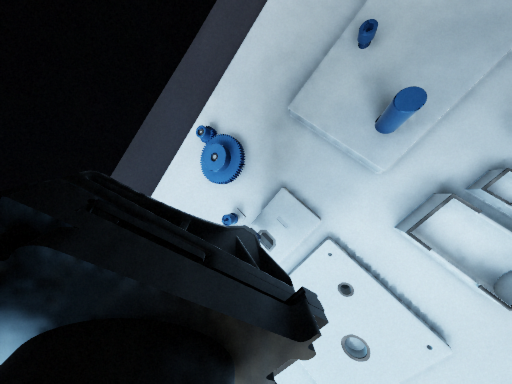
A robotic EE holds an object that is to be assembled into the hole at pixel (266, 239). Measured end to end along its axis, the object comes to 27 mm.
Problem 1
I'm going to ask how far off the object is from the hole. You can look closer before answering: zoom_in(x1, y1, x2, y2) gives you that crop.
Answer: zoom_in(210, 170, 310, 270)
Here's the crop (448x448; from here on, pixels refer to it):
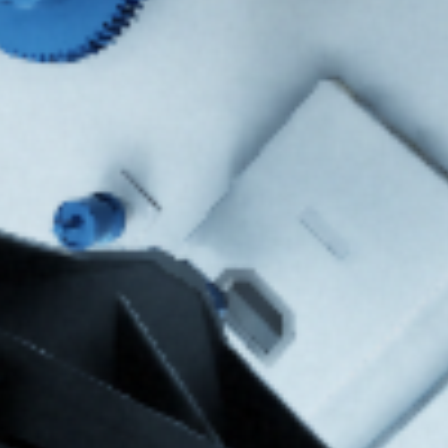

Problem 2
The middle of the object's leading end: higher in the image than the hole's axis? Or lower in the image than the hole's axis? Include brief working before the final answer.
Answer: Leading end at [196, 288], hole at [252, 311]
Gap along the axis ≈ 12.3 mm
Pushed straight in, it lands at [217, 277]
Its miss has a component of 30.7 px up in the image
Scale that way ≈ 4.09 px/mm
Offset = 30.7 / 4.09 = 7.5 mm
Answer: Higher

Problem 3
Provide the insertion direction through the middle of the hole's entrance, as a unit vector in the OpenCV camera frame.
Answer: [0.39, 0.02, 0.92]
